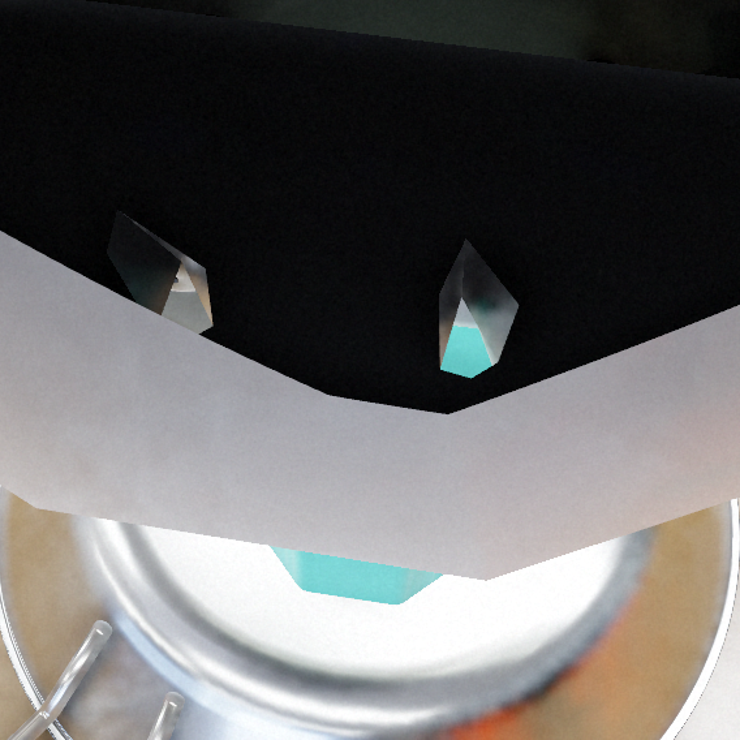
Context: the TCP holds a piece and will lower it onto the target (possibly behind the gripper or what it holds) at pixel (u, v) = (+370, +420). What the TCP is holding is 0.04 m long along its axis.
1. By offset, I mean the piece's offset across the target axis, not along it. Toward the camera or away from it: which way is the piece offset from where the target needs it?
Toward
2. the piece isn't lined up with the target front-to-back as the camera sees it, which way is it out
forward, toward the camera
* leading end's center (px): [372, 488]
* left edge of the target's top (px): [98, 408]
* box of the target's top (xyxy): [96, 205, 641, 695]
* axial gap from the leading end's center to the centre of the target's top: 3.0 mm
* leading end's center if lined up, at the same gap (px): [370, 412]
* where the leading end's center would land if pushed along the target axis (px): [371, 495]
